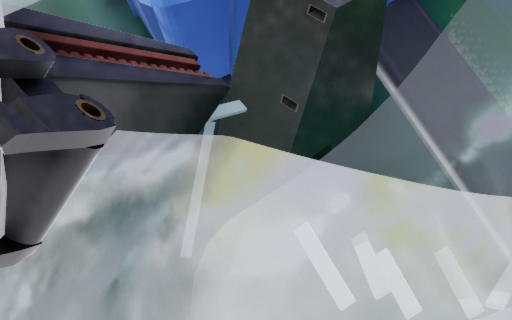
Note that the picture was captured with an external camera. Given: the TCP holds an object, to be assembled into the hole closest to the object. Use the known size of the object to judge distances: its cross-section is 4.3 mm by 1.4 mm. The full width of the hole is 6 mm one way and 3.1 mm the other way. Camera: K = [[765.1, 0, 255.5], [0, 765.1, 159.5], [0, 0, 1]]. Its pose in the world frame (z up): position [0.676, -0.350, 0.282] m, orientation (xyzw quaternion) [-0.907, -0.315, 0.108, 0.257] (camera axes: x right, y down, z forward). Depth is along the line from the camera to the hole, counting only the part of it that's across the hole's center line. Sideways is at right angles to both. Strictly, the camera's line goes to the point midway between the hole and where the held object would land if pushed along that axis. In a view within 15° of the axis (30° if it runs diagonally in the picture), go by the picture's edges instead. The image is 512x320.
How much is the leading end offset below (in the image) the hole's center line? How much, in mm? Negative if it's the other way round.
-8
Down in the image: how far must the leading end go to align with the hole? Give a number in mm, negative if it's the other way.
8
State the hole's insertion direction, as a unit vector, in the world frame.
[0.00, 0.92, -0.40]
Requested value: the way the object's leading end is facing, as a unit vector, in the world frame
[0.09, 0.83, -0.56]
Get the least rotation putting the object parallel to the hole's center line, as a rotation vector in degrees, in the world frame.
[10, 2, 5]
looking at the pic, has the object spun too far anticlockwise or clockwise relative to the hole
clockwise
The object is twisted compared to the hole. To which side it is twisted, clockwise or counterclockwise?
Clockwise
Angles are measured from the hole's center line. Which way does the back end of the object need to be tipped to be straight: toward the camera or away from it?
The back end needs to be tipped away from the camera.
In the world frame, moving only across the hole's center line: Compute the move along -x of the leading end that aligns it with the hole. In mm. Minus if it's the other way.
-6
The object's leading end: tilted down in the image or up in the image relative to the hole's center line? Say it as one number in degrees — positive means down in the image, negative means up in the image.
10
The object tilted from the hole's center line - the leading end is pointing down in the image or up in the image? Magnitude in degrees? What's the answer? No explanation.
10° down
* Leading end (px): (242, 105)
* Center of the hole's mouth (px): (289, 103)
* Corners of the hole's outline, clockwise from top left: (283, 95), (297, 103), (295, 111), (281, 102)
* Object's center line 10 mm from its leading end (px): (223, 110)
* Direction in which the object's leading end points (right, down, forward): [0.61, -0.21, 0.77]
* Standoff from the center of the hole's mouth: 21 mm
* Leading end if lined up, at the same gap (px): (254, 125)
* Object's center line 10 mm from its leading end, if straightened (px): (223, 116)
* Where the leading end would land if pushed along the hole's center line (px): (278, 85)
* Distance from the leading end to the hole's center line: 8 mm
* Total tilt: 11°
